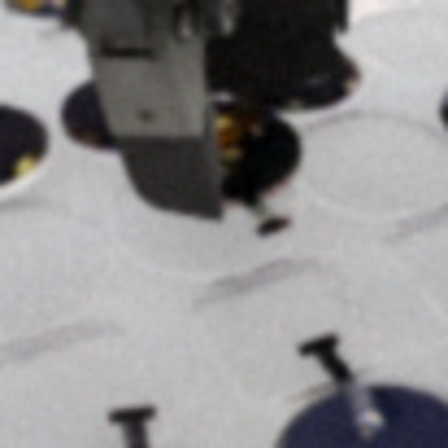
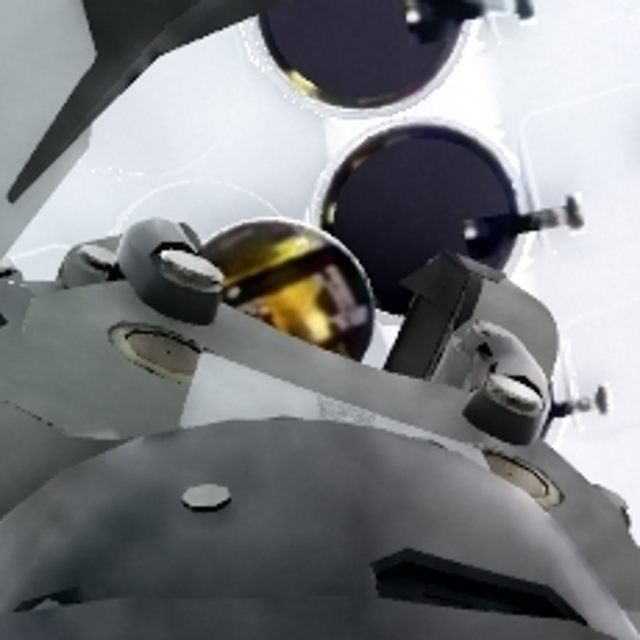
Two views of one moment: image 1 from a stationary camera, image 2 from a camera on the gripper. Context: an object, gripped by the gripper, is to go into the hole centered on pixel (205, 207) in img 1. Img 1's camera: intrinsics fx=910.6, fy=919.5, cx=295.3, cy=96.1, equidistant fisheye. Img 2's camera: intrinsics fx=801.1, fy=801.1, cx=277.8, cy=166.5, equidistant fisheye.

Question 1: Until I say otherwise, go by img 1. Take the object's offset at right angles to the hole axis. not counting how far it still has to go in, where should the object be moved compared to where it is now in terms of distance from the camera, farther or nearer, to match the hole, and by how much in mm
nearer, 17.2 mm
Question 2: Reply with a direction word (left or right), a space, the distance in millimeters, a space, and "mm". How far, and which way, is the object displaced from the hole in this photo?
right 3.3 mm
